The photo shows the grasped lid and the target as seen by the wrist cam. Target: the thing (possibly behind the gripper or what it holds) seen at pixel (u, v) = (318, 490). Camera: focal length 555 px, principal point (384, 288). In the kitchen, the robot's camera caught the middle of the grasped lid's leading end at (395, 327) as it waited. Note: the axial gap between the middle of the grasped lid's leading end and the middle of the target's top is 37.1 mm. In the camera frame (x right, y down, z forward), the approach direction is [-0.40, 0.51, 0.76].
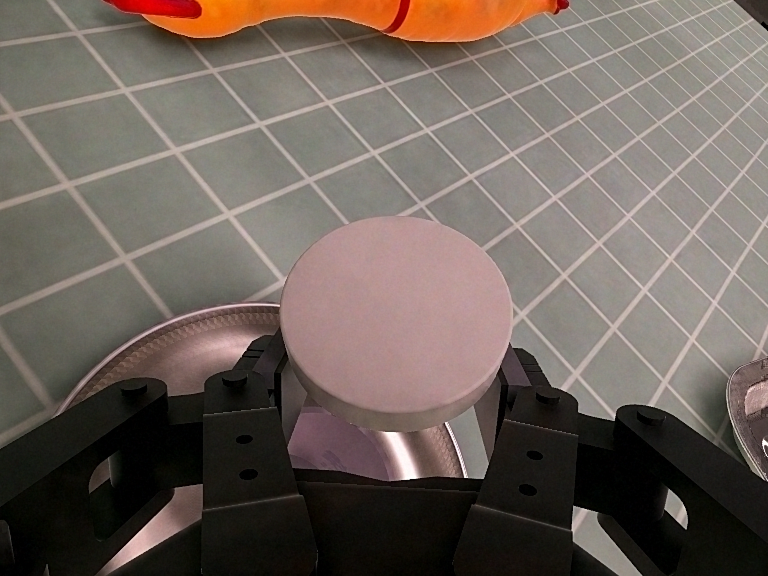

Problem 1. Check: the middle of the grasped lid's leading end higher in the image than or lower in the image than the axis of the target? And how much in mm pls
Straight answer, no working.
higher, 30 mm
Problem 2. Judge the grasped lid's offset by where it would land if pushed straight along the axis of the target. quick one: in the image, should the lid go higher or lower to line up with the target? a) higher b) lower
b
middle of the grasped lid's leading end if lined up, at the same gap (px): (373, 449)
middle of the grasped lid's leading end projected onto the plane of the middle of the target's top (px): (342, 384)
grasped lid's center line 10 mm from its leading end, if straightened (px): (413, 307)
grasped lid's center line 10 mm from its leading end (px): (396, 305)
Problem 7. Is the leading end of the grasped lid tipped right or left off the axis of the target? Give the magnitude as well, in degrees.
right, 23°
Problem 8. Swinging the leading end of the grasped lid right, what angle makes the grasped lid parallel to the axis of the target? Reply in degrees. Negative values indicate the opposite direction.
-23
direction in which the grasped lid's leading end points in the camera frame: [-0.01, 0.57, 0.82]
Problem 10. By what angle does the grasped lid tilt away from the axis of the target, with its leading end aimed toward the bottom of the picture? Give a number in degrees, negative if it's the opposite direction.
+1
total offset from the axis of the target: 31 mm
